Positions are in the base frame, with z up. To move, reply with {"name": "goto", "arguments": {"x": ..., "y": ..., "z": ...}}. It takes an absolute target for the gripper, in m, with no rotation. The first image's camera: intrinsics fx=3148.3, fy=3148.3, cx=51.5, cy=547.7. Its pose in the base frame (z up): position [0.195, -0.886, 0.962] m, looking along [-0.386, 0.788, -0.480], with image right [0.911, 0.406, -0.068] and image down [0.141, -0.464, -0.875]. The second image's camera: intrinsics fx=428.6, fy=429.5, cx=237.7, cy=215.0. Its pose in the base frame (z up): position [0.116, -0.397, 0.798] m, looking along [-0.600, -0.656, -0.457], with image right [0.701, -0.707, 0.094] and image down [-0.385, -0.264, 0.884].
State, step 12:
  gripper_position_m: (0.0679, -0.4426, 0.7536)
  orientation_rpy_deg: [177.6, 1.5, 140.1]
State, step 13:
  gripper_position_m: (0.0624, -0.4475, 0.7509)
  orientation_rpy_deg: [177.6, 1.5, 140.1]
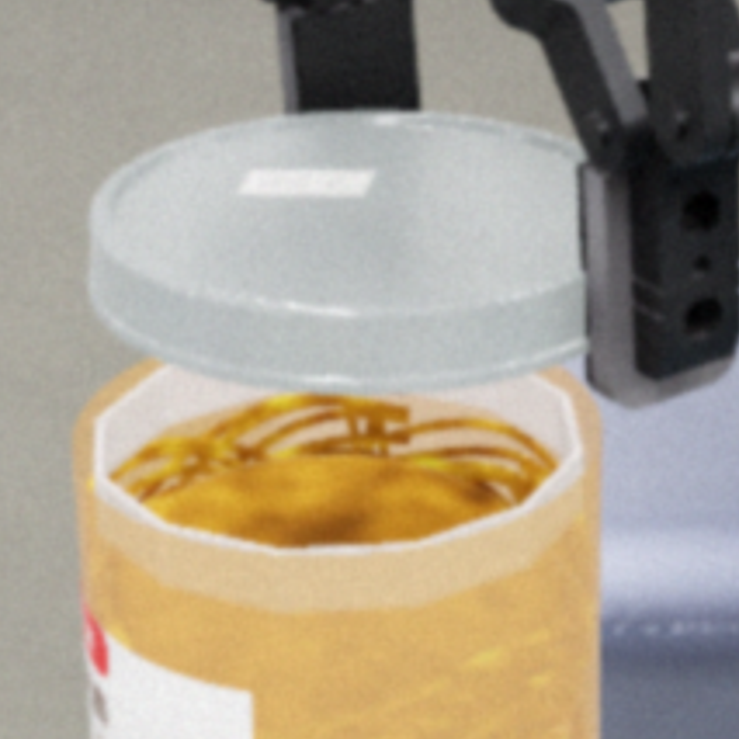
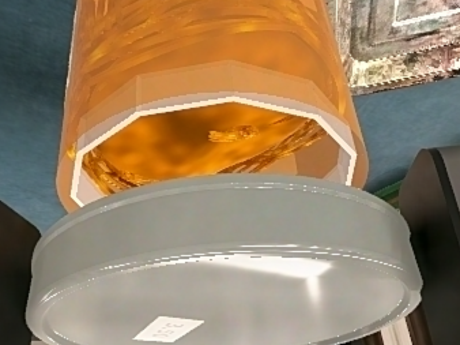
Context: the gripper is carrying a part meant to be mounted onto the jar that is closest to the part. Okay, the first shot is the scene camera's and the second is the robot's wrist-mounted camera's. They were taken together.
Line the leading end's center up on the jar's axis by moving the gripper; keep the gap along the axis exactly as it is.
{"name": "goto", "arguments": {"x": 0.0579, "y": -0.4510, "z": 0.7509}}
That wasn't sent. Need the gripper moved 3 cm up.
{"name": "goto", "arguments": {"x": 0.0624, "y": -0.4475, "z": 0.7809}}
